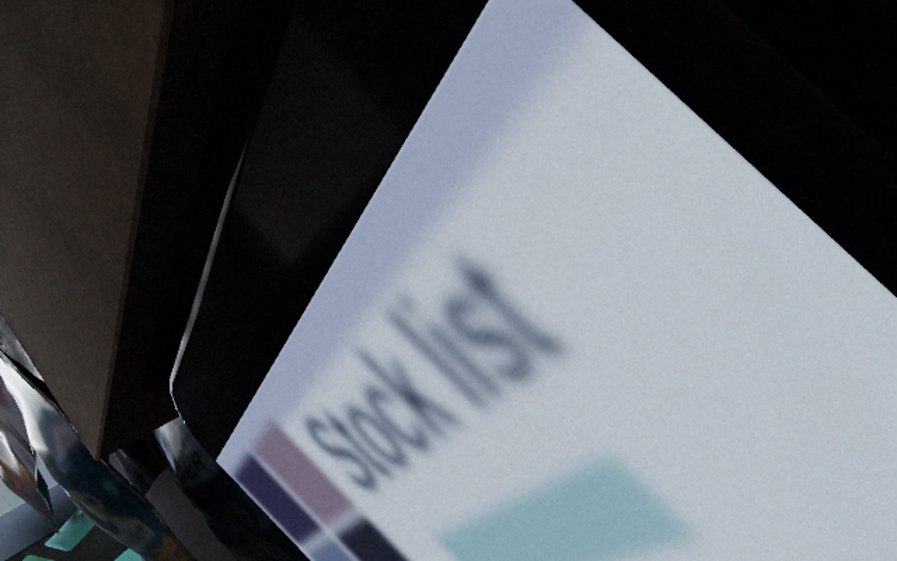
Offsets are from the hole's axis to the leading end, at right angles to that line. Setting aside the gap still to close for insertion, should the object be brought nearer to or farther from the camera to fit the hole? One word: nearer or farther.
farther
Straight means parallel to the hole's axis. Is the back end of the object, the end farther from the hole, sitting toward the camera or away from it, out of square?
Away from it
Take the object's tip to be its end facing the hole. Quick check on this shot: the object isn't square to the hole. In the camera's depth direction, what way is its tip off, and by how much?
Toward the camera, 4.0°
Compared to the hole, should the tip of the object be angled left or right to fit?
Right.
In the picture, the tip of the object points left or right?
left
